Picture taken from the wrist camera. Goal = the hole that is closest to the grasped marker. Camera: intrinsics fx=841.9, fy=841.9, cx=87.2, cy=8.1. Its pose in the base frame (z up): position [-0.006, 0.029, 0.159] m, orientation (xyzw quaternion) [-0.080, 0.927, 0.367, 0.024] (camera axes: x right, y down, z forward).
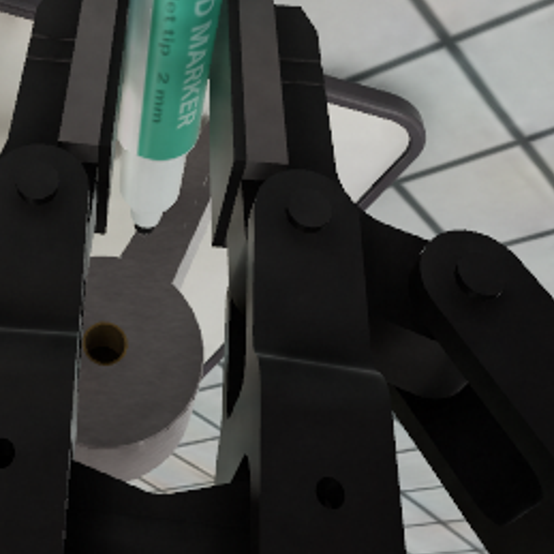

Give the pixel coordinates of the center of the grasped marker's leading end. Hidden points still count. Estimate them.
(143, 233)
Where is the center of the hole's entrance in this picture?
(105, 343)
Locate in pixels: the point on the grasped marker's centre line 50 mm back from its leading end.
(163, 71)
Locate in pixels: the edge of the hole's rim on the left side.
(85, 340)
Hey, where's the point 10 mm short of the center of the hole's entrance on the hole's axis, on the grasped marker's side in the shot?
(107, 321)
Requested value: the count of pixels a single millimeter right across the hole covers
4.6
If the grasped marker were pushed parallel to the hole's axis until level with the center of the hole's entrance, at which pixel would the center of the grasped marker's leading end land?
(136, 286)
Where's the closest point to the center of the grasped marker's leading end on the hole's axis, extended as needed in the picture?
(109, 292)
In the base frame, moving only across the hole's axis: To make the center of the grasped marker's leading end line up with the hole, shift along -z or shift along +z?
+z
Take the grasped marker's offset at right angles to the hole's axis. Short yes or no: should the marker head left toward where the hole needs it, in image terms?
Yes
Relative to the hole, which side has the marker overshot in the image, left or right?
Right
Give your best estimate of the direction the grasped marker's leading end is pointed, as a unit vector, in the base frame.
[-0.11, 0.99, 0.00]
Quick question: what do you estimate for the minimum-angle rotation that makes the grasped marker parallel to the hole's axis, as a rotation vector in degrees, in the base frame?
[0, 0, 0]
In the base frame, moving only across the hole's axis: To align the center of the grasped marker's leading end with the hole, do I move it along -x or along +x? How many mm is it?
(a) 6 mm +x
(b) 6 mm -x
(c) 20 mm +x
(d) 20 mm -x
a
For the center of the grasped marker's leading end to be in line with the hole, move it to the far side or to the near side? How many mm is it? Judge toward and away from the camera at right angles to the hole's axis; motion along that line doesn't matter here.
near side, 14 mm
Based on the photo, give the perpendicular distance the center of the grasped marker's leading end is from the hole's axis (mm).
15 mm
